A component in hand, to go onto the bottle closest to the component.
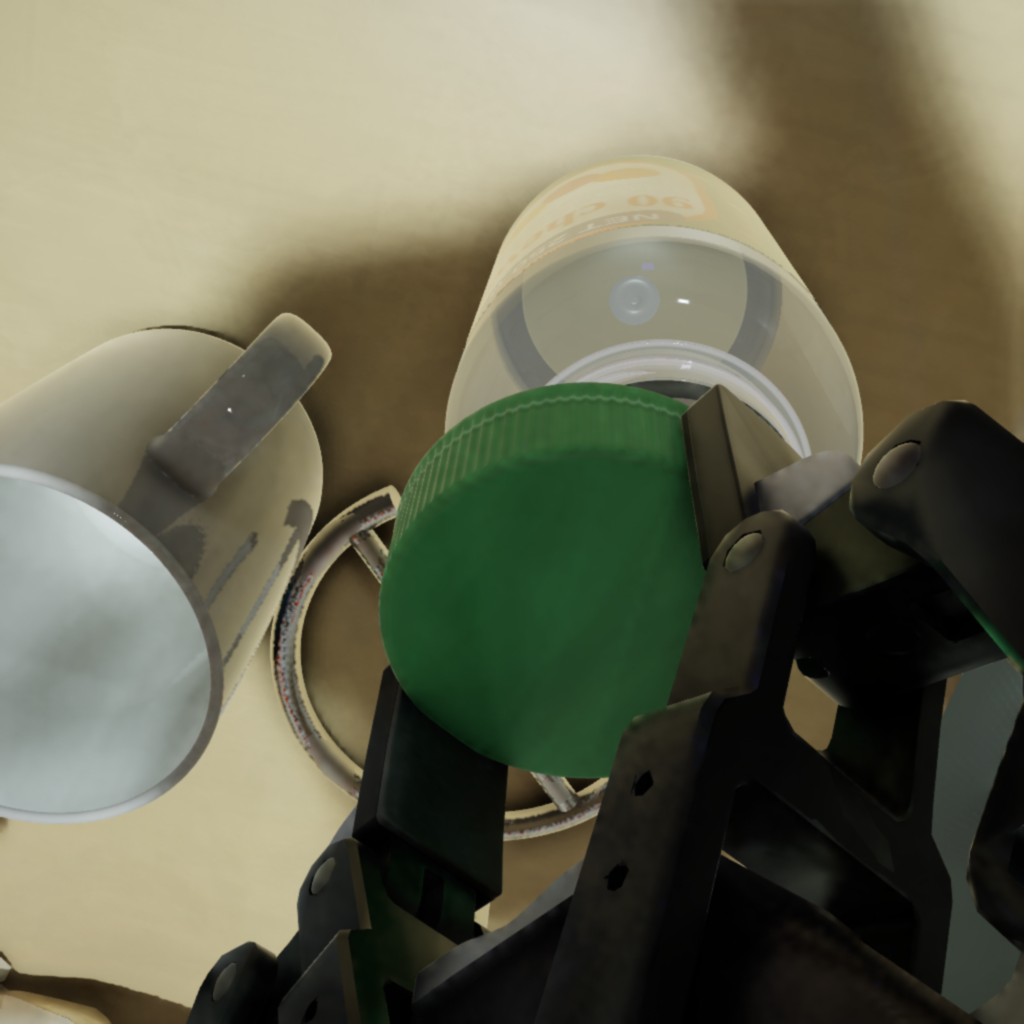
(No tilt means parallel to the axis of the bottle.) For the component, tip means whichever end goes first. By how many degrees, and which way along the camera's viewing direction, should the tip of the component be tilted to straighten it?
9° away from the camera

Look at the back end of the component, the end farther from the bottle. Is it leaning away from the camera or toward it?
Away

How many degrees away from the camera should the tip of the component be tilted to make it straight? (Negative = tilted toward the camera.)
9°

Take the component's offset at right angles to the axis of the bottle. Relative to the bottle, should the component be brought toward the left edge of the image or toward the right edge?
It should be brought toward the right edge.

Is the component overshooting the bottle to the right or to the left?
left

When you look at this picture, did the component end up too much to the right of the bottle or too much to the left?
left

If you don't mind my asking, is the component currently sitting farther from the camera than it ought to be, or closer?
closer

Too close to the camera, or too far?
Too close.
